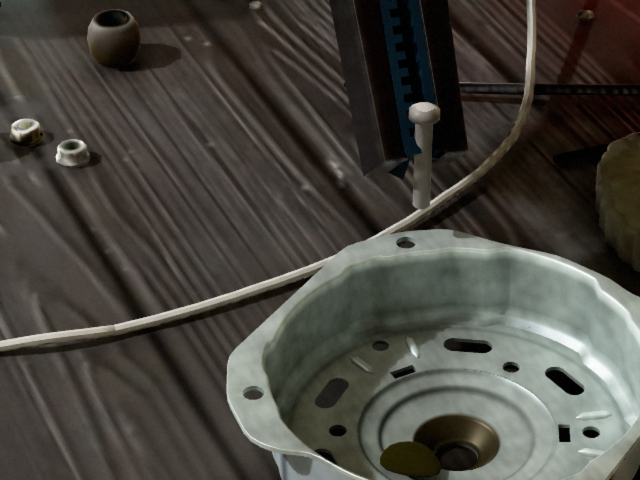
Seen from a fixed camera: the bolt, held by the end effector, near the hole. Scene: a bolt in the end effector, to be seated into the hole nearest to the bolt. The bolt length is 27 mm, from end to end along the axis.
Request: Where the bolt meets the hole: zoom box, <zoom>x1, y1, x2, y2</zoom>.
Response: <zoom>320, 80, 540, 300</zoom>
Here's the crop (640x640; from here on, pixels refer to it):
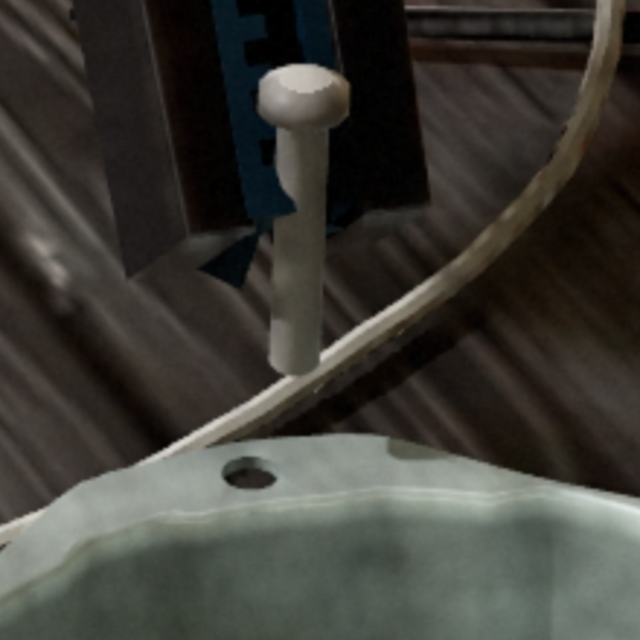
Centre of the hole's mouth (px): (250, 473)
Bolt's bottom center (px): (294, 366)
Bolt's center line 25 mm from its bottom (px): (303, 105)
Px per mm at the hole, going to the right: 12.4
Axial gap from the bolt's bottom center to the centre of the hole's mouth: 8.2 mm
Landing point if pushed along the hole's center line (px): (292, 449)
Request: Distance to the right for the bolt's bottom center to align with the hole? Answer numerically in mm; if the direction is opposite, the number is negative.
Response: -3.4
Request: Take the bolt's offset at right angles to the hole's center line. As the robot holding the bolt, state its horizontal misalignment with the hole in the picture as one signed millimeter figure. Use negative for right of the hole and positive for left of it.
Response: -3.4 mm
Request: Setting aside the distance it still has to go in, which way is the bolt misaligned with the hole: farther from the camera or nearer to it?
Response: Farther
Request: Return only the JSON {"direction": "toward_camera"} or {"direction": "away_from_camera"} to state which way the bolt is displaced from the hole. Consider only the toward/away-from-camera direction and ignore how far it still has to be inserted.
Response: {"direction": "away_from_camera"}
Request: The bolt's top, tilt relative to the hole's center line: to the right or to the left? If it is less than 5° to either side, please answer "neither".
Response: neither
